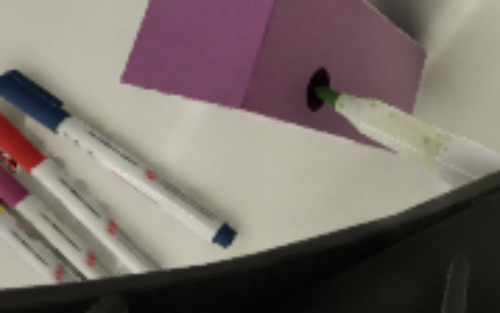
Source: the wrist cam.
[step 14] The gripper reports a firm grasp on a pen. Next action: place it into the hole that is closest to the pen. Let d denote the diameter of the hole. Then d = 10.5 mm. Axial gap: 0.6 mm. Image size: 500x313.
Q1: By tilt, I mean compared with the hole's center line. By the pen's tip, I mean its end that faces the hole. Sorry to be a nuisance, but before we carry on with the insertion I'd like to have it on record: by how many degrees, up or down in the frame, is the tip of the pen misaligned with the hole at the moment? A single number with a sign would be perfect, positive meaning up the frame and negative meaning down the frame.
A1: +13°
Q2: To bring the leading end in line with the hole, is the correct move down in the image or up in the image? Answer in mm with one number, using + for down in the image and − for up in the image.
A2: 0
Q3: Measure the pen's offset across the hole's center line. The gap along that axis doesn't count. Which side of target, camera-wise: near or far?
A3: Near.
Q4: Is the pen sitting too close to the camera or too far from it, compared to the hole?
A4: Too close
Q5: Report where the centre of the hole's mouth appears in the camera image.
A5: [318, 89]
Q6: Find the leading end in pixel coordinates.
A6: [315, 89]
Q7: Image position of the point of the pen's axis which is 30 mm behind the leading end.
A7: [424, 144]
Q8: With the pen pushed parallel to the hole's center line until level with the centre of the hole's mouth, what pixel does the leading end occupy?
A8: [313, 88]
